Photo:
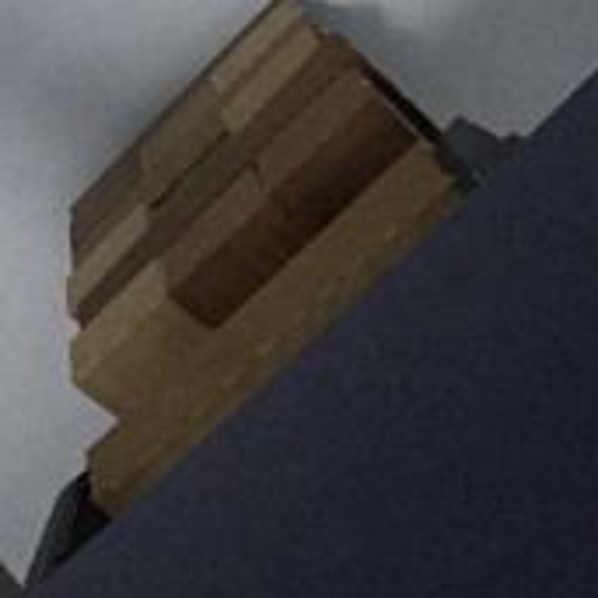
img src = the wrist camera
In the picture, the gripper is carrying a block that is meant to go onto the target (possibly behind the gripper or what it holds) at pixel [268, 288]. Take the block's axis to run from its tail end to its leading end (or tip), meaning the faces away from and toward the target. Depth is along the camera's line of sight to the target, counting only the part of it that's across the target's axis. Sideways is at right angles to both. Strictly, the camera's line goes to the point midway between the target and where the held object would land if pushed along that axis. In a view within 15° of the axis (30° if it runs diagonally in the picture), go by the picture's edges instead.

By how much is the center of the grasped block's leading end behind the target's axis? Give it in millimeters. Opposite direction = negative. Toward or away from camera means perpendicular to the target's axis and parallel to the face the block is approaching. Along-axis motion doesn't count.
1.6
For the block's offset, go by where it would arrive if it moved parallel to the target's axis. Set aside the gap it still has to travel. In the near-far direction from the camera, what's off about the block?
It's too far from the camera.
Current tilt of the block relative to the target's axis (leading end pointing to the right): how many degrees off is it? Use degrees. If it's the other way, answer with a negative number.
0
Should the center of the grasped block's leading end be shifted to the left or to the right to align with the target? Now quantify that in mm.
Left, 0.5 mm
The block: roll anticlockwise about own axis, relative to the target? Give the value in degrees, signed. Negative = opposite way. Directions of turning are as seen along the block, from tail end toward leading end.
-1
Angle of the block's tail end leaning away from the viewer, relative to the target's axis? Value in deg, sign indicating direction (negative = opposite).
1
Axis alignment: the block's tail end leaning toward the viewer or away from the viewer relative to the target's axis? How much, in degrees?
Away, 1 deg
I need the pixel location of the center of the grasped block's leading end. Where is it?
(295, 346)
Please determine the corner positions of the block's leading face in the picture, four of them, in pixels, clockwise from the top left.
(81, 451), (419, 137), (511, 235), (186, 522)
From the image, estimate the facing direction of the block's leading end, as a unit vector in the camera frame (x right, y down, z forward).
[-0.13, -0.47, 0.87]
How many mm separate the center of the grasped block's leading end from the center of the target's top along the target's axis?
15.3 mm
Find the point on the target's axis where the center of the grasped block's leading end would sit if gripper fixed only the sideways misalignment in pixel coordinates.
(288, 338)
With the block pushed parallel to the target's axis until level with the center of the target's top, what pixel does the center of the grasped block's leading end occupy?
(274, 295)
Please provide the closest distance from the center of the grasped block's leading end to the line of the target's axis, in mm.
1.7 mm
